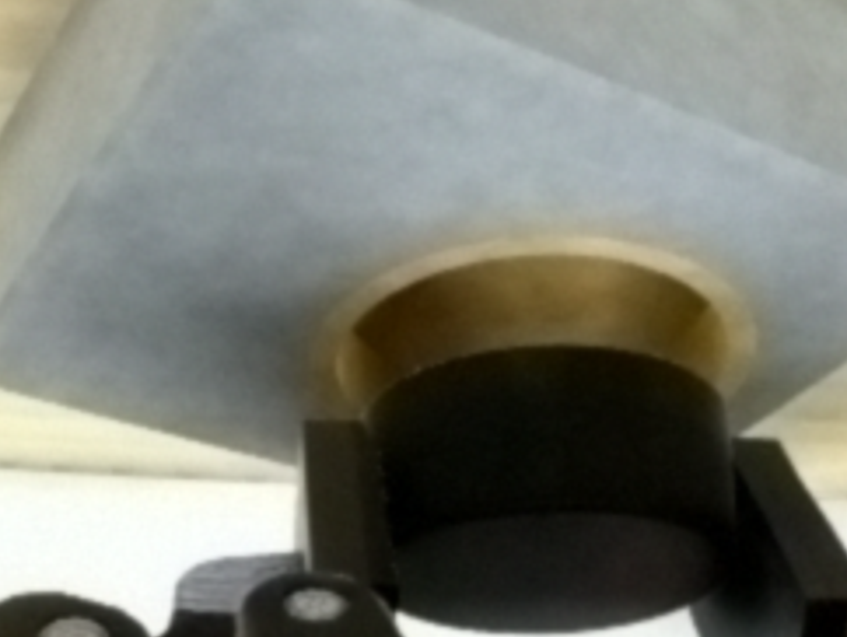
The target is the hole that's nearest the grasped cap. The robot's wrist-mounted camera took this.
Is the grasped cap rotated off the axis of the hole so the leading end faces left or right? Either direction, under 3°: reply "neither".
neither
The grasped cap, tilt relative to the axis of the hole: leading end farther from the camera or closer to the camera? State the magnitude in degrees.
closer, 3°
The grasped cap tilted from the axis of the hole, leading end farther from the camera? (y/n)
no
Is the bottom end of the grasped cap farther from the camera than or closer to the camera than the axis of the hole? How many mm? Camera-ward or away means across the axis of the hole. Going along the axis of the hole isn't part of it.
closer, 6 mm
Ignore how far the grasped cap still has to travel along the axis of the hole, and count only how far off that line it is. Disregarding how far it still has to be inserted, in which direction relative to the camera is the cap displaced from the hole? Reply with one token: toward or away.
toward
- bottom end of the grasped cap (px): [543, 430]
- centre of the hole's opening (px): [534, 366]
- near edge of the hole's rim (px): [525, 254]
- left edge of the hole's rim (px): [339, 380]
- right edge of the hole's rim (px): [729, 352]
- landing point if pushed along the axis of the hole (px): [537, 337]
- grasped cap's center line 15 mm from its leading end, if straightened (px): [551, 561]
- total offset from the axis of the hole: 6 mm
